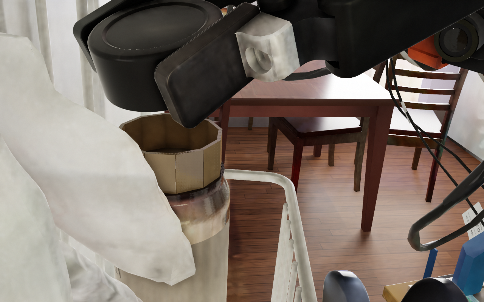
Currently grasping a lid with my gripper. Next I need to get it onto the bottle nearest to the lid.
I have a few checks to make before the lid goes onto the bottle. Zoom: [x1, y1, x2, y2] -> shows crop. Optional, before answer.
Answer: [70, 10, 280, 220]
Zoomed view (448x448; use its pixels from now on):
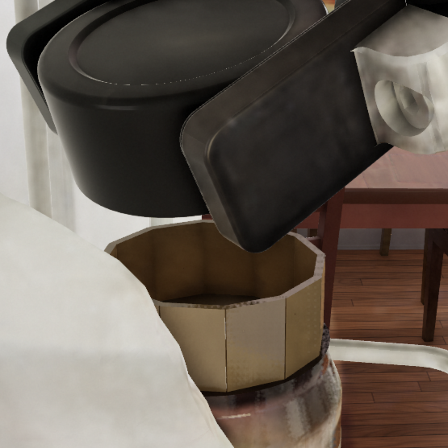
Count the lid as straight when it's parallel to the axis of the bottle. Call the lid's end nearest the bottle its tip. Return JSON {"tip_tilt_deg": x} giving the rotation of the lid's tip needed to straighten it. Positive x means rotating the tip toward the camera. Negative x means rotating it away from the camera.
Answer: {"tip_tilt_deg": 13}
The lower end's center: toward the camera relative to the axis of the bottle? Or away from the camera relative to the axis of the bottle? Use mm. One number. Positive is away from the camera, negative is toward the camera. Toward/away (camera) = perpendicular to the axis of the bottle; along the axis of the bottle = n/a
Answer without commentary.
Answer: 0.4
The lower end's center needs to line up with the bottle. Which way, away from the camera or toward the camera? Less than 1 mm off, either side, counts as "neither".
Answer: neither
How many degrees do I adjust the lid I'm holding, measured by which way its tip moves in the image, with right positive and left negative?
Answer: -12°
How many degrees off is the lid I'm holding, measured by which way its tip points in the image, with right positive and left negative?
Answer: 12°
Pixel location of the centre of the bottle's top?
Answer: (213, 258)
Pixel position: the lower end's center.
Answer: (209, 139)
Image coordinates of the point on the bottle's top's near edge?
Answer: (213, 307)
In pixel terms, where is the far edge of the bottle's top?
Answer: (212, 218)
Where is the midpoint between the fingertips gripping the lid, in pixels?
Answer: (108, 150)
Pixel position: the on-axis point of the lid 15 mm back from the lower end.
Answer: (188, 53)
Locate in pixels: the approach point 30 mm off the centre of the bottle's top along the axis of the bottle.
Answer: (211, 82)
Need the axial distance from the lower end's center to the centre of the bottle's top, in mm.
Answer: 20.6 mm
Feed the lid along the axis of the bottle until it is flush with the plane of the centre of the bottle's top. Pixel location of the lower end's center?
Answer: (211, 257)
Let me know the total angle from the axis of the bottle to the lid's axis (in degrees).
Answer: 17°
